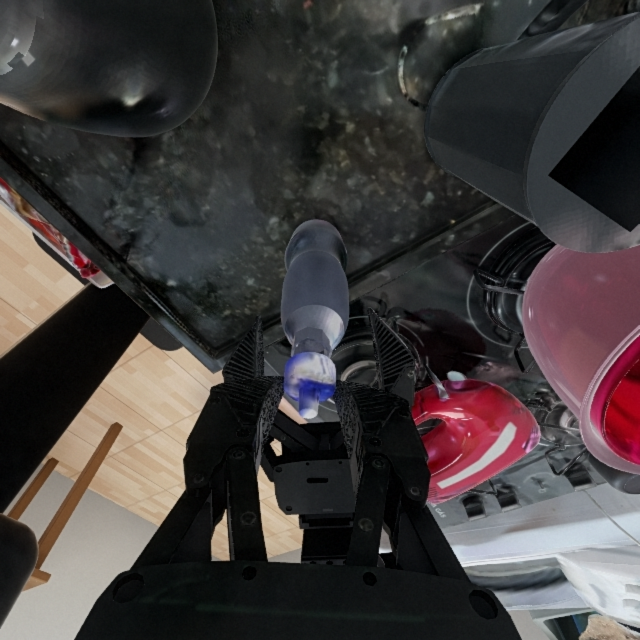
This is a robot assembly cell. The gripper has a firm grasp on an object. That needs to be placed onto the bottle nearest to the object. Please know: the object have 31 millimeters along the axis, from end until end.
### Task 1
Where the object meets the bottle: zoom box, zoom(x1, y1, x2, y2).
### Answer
zoom(250, 310, 390, 450)
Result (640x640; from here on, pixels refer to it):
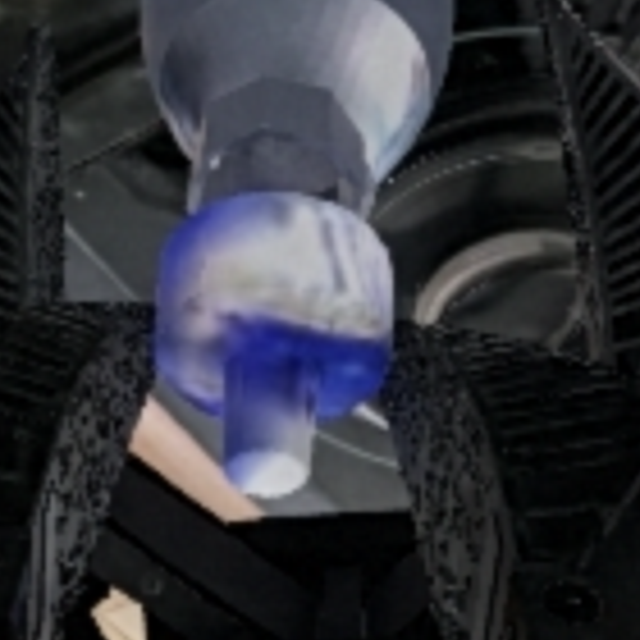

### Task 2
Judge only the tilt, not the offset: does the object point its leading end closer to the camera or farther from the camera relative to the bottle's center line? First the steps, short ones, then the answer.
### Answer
Leading end at (276, 267)
30 mm back along its center line: (266, 467)
If it were straight, that would be at (269, 445)
The difference has a component of 24.4 px farther from the camera
At about 5.94 px/mm, that's 24.4 / 5.94 = 4.1 mm
Its tail end leans asin(4.1 / 30) = 8° that way, so its leading end points closer to the camera
=> Closer

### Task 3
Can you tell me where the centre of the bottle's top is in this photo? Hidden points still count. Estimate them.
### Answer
(276, 200)

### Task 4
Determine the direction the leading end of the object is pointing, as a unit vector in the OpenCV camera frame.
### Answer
[0.02, -0.66, 0.75]

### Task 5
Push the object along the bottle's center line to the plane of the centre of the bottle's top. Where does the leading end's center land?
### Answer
(278, 203)
